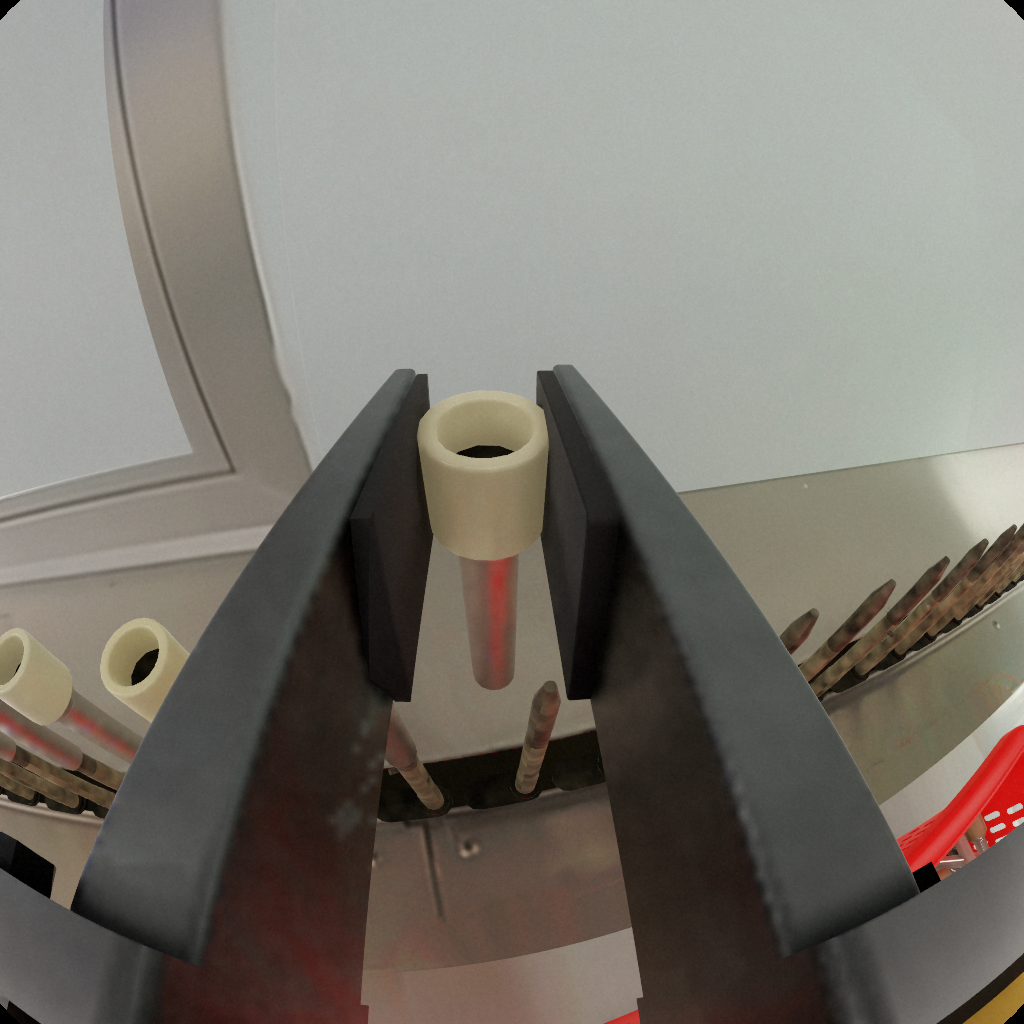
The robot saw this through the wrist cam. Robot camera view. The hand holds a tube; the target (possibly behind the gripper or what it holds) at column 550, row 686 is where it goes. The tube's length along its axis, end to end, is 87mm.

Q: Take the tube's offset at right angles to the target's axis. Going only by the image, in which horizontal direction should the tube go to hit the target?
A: Rightward
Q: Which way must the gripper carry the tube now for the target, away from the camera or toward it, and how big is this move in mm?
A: Toward the camera, 2.2 mm.
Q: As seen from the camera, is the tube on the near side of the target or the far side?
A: far
